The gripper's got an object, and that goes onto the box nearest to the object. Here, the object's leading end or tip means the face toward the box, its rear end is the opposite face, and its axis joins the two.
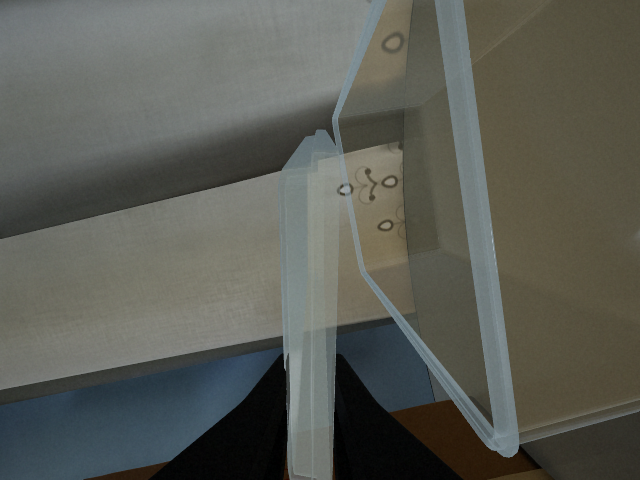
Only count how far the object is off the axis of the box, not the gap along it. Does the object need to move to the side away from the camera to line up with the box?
No

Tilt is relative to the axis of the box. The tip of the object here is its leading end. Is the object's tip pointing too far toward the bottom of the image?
Yes

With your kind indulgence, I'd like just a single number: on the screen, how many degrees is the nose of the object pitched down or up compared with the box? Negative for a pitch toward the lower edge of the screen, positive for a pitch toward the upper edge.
-12°

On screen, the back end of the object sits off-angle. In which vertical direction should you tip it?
Down

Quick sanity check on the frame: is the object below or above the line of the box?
Below
